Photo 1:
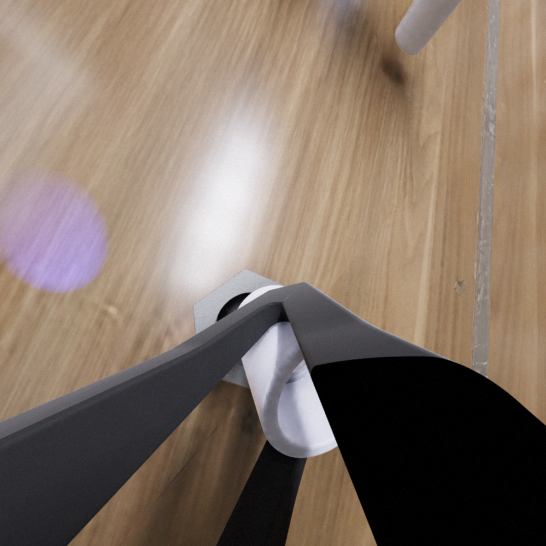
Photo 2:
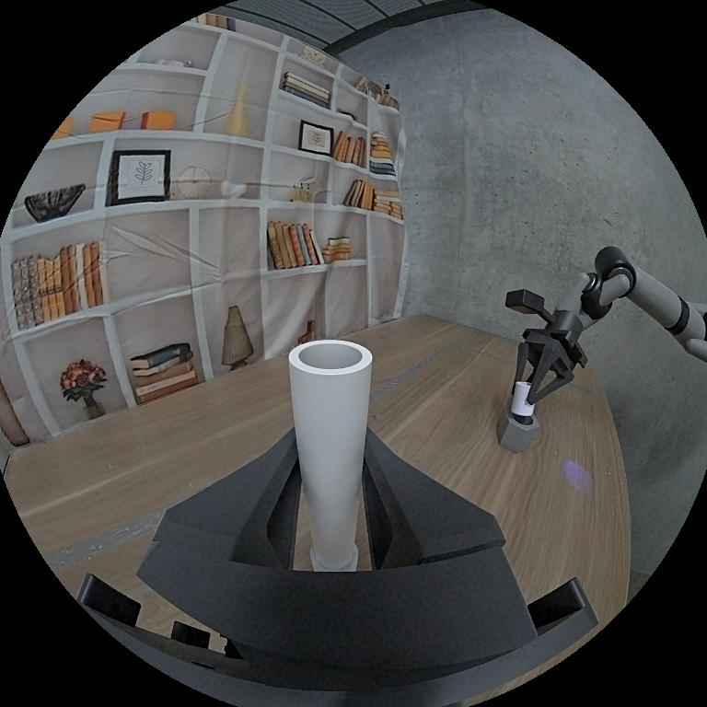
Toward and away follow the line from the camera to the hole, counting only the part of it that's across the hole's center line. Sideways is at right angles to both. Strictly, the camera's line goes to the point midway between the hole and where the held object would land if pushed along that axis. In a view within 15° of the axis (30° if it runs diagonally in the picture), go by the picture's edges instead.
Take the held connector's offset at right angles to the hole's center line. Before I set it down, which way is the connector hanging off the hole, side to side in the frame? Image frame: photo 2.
Left

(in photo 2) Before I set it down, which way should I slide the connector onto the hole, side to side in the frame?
Right

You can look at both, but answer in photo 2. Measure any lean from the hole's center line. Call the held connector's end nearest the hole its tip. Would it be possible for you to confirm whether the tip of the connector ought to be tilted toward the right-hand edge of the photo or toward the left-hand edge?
It ought to be tilted toward the left-hand edge.

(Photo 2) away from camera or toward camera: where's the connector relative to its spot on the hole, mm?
toward camera, 6.6 mm

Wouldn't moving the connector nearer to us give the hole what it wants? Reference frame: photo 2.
No

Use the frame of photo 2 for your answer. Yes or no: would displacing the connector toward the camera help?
No

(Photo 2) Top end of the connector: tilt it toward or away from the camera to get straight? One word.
toward
